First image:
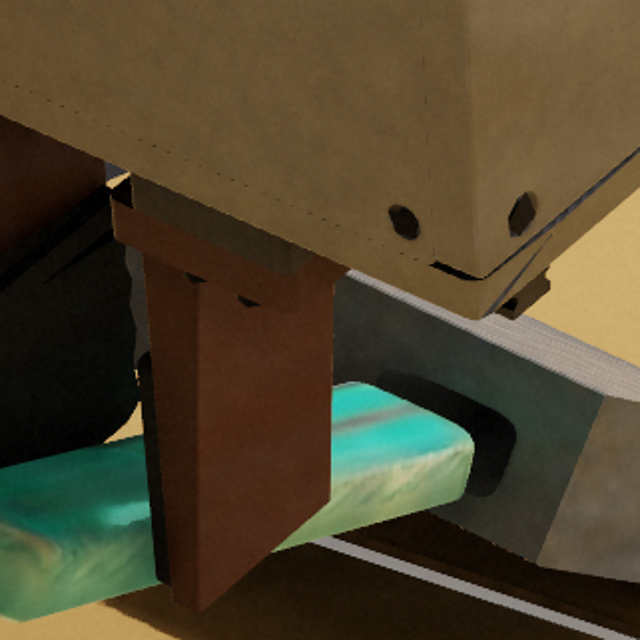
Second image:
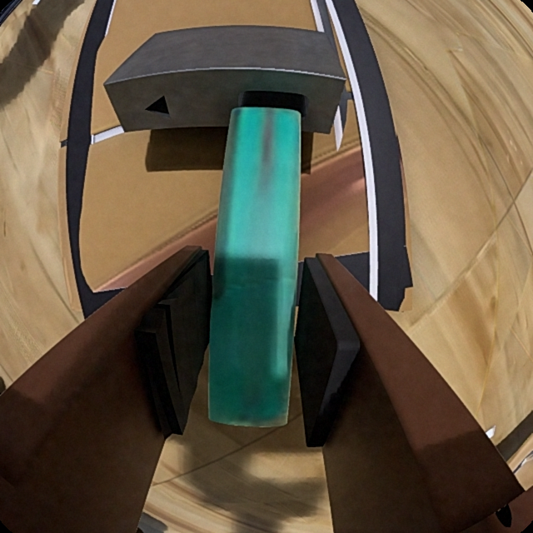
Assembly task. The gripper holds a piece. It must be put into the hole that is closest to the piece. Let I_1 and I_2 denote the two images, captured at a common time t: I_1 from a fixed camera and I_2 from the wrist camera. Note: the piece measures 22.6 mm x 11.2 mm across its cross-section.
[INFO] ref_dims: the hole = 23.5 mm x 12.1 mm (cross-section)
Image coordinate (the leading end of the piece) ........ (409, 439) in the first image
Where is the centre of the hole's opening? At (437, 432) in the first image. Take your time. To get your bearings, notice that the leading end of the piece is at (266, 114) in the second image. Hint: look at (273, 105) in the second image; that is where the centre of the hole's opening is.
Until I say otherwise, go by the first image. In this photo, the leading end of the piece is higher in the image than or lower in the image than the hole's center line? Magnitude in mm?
Lower, 1.6 mm
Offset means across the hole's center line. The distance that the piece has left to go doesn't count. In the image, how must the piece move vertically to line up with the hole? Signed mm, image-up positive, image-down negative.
+1.6 mm
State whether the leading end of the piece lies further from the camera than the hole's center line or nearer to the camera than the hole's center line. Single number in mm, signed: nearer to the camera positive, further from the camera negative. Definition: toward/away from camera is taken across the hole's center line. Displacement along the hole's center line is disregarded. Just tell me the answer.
-2.6
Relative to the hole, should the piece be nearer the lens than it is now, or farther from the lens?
Nearer
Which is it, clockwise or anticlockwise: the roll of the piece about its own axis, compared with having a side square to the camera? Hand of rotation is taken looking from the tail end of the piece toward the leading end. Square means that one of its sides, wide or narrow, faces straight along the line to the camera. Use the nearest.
Clockwise
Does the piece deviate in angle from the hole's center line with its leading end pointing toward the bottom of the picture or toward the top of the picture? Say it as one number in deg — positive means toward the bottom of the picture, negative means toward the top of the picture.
-15
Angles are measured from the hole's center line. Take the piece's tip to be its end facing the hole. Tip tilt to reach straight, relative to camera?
3° away from the camera.
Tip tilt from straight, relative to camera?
3° toward the camera.
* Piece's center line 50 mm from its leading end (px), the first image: (187, 497)
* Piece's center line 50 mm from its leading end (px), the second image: (256, 262)
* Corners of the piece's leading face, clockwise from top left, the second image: (232, 103), (300, 107), (296, 125), (235, 122)
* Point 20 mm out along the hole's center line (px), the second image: (271, 143)
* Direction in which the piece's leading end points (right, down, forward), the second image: [0.06, -0.99, 0.09]
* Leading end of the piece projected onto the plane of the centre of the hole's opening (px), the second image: (266, 110)
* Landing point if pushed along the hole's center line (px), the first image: (418, 441)
